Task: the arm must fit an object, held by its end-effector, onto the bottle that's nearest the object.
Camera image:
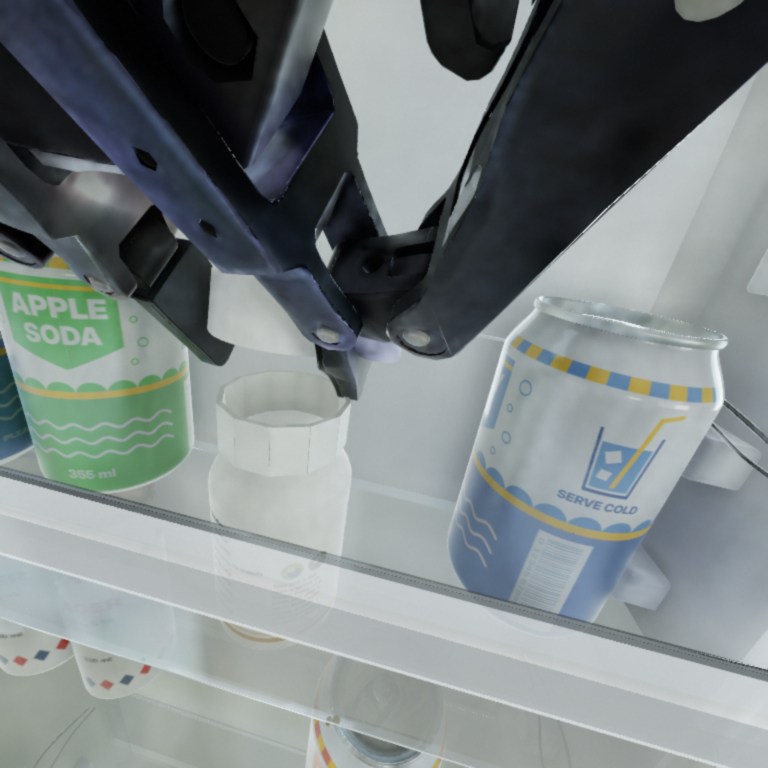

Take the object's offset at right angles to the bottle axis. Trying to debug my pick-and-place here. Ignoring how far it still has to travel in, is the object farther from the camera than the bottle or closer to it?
Farther
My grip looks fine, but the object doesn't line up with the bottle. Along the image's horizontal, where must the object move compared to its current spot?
To the right of it.
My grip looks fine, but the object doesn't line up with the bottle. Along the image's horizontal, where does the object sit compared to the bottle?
To the left of it.
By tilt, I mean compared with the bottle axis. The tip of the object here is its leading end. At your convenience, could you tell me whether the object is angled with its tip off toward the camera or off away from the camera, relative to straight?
Toward
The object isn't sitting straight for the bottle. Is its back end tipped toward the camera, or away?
Away
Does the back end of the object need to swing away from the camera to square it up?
No
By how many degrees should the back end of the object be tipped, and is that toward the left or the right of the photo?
3°, toward the left.
